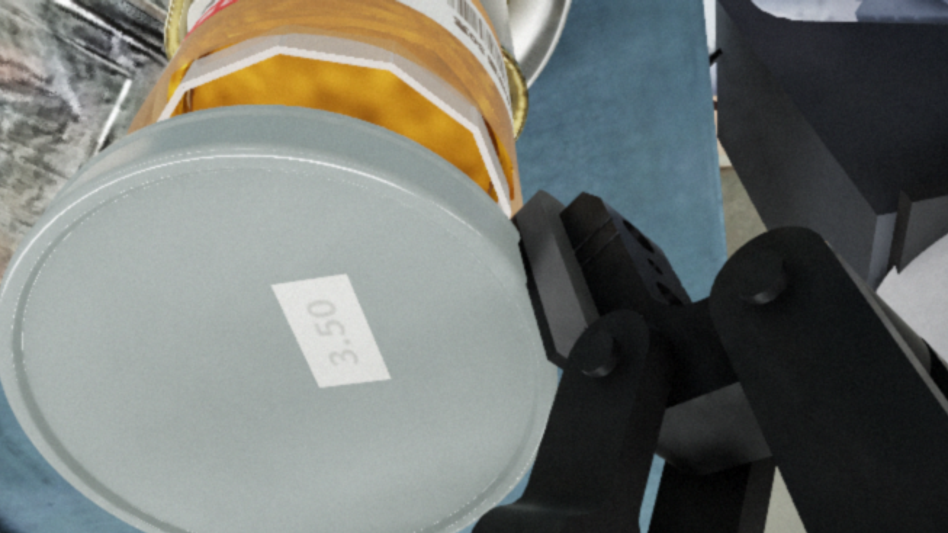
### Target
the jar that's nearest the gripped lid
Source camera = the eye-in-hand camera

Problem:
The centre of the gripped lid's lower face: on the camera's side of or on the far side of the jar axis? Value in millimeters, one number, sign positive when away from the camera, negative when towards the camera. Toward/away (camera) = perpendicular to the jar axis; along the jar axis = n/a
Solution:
-3.2

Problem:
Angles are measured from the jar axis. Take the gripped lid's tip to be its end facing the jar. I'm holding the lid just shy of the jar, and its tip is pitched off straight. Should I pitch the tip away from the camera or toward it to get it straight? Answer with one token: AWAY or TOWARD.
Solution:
TOWARD

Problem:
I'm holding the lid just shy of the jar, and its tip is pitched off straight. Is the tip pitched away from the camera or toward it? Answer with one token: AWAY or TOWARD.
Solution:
AWAY
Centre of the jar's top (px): (324, 228)
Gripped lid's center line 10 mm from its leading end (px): (287, 390)
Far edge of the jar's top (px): (298, 353)
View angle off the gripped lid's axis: 40°
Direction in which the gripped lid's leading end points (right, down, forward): [-0.02, -0.59, 0.81]
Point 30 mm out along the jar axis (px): (304, 326)

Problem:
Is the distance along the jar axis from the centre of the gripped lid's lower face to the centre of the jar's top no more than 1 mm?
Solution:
No
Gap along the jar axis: 39.4 mm
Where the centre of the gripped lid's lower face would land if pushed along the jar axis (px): (325, 215)
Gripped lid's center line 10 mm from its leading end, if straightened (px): (287, 395)
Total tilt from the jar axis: 6°
